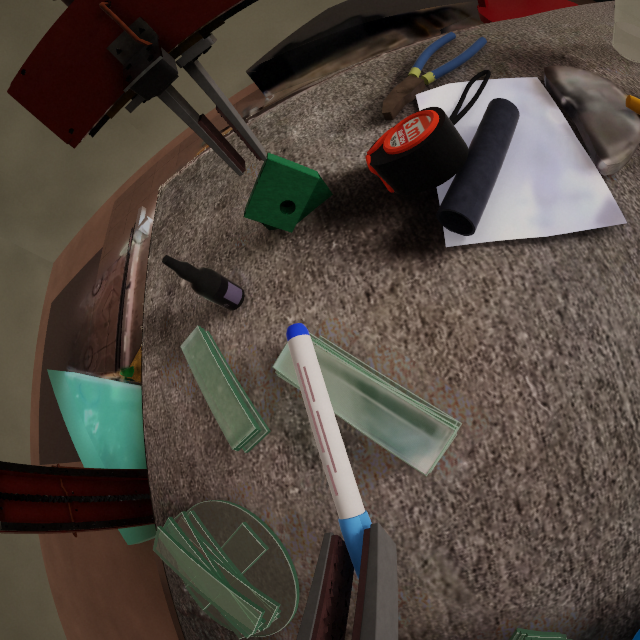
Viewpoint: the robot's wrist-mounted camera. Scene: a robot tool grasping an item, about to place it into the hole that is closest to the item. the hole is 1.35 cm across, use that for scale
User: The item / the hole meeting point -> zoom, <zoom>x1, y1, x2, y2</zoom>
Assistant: <zoom>170, 150, 440, 420</zoom>
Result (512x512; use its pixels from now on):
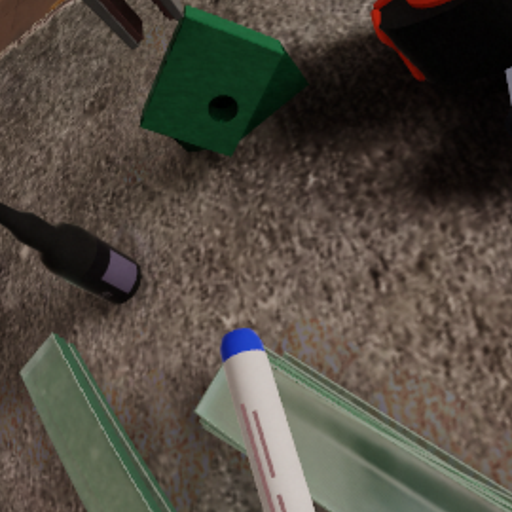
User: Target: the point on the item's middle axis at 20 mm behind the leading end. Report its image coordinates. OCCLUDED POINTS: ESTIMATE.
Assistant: (256, 401)
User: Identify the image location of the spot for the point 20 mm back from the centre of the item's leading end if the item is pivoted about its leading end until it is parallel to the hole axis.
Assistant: (242, 390)
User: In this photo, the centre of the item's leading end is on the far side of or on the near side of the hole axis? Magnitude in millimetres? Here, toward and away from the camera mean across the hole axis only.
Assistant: 2 mm to the near side
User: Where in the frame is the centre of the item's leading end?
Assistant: (236, 330)
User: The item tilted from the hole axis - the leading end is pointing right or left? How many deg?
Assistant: 9° left
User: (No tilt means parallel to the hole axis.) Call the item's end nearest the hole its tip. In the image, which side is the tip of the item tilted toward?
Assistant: Left
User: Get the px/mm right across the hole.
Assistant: 2.2
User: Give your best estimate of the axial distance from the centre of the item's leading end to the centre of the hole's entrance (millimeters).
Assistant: 142
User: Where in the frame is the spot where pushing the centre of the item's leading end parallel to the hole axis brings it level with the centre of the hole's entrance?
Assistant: (216, 105)
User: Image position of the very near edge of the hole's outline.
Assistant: (221, 94)
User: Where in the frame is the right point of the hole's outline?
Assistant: (238, 107)
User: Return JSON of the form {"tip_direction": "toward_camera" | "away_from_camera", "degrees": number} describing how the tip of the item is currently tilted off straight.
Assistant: {"tip_direction": "toward_camera", "degrees": 19}
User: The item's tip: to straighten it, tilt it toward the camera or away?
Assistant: Away, by 19°.
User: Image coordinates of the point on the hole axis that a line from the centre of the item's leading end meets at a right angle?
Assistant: (247, 335)
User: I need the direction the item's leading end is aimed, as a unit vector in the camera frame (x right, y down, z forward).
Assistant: [-0.28, -0.86, 0.42]
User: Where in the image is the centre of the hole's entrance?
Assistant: (223, 108)
